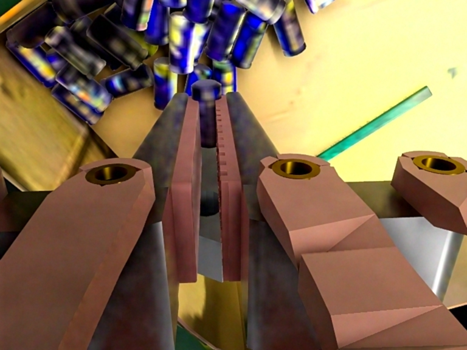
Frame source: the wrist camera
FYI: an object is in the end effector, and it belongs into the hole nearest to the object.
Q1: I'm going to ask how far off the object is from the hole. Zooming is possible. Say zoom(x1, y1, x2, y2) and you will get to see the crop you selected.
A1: zoom(130, 20, 340, 230)
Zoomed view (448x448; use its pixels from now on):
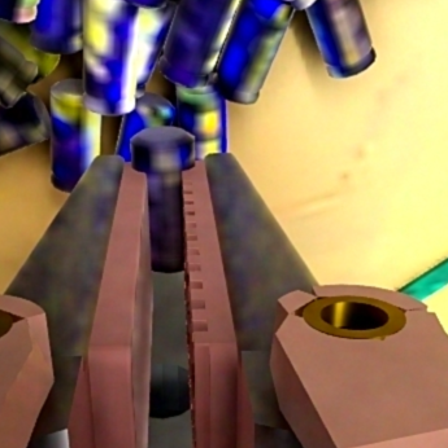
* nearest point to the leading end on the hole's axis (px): x=155, y=269
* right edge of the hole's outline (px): x=200, y=388
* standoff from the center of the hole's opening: 24.0 mm
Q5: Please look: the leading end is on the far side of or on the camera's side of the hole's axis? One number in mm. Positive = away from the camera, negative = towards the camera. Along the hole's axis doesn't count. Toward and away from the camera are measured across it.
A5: 1.6
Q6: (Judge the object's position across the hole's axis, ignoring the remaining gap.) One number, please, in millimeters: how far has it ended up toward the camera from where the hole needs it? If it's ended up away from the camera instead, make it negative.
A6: -1.6 mm
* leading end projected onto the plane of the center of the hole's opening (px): x=173, y=382
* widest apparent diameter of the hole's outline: 76 px
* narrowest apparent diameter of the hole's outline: 55 px
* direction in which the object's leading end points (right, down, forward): [0.01, 0.85, 0.53]
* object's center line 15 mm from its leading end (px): x=163, y=159
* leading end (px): x=168, y=262
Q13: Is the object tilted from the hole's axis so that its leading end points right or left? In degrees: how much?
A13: right, 1 degree
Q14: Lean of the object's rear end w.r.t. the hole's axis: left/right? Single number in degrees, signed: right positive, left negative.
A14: -1
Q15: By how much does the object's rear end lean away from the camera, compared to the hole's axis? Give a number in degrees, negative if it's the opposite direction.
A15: 10
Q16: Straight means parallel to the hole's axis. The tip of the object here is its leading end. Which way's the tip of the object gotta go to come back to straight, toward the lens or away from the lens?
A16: Away
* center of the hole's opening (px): x=161, y=390
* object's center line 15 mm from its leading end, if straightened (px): x=164, y=168
